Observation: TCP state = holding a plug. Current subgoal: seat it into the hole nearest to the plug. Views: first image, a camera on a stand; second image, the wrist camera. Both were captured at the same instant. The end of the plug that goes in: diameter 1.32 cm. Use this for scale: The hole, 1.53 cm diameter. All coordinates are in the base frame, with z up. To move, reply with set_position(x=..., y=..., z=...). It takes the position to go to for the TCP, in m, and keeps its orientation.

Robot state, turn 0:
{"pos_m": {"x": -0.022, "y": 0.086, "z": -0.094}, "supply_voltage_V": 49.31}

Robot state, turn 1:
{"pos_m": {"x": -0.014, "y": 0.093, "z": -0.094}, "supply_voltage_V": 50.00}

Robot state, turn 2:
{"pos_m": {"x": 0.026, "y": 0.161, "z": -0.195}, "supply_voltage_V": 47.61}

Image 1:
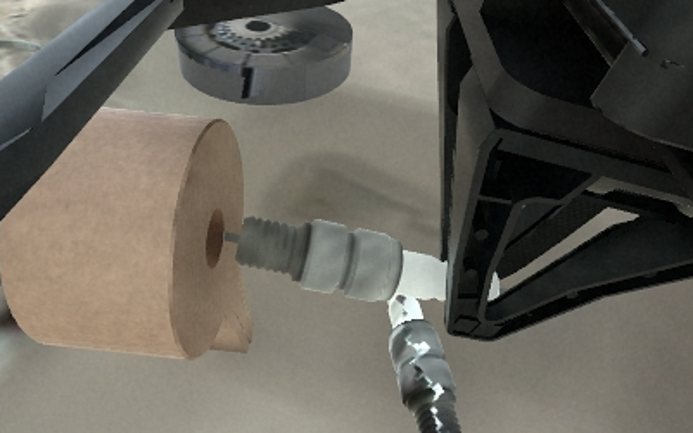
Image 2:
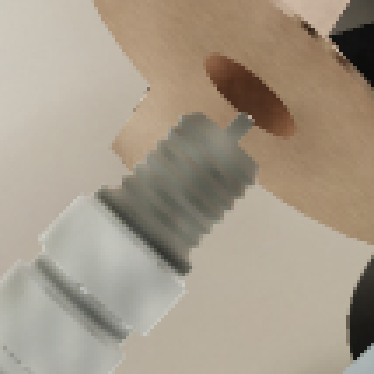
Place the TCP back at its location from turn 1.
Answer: set_position(x=-0.014, y=0.093, z=-0.094)
